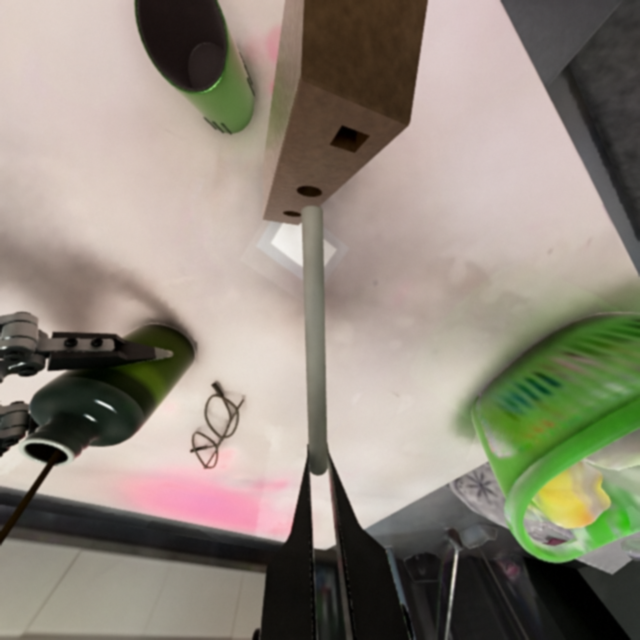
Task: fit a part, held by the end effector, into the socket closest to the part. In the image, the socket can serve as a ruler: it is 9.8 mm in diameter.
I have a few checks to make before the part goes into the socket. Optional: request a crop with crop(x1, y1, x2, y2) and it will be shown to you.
crop(220, 140, 360, 280)
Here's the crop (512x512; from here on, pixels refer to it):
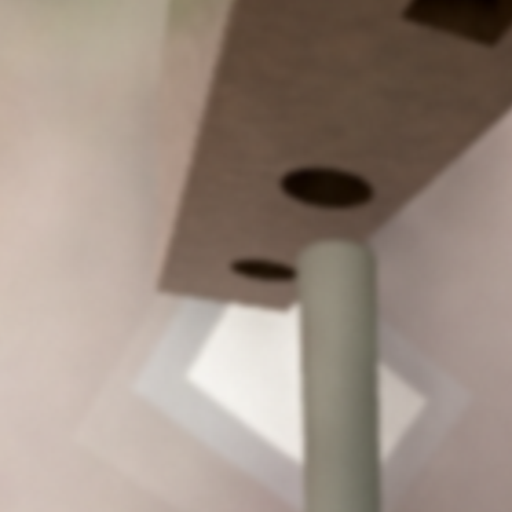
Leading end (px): (336, 255)
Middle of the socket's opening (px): (327, 189)
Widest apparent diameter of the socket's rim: 95 px
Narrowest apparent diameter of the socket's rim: 39 px
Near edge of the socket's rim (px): (327, 168)
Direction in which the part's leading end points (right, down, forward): [-0.02, -0.99, -0.11]
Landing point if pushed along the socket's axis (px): (341, 172)
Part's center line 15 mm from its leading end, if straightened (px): (327, 412)
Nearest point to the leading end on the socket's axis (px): (322, 267)
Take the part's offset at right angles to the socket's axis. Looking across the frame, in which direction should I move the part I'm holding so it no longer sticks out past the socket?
To the left.
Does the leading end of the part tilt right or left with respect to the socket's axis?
Left
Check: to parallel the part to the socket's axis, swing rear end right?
No
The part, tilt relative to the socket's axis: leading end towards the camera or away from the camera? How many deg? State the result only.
7° away
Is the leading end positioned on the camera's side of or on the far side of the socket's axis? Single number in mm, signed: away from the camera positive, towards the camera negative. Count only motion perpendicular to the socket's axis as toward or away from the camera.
-4
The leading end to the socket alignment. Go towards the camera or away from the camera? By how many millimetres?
4 mm away
